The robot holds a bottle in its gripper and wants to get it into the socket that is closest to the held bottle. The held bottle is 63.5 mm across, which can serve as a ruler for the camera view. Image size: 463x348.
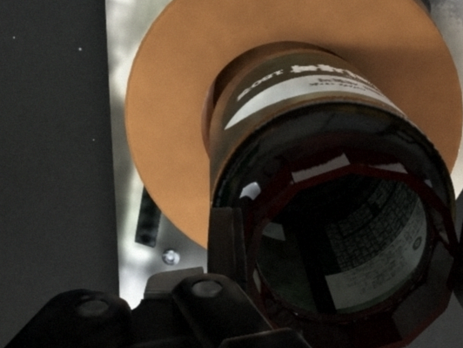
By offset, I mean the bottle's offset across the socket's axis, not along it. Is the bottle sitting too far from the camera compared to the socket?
No

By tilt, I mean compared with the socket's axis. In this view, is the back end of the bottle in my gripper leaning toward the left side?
No

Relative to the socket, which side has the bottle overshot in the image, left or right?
Right

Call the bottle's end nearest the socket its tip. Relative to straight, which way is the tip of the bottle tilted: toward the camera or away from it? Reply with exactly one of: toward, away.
away

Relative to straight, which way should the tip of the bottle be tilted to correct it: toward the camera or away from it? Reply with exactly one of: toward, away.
toward

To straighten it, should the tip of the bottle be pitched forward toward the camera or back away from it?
The tip should be pitched forward toward the camera.
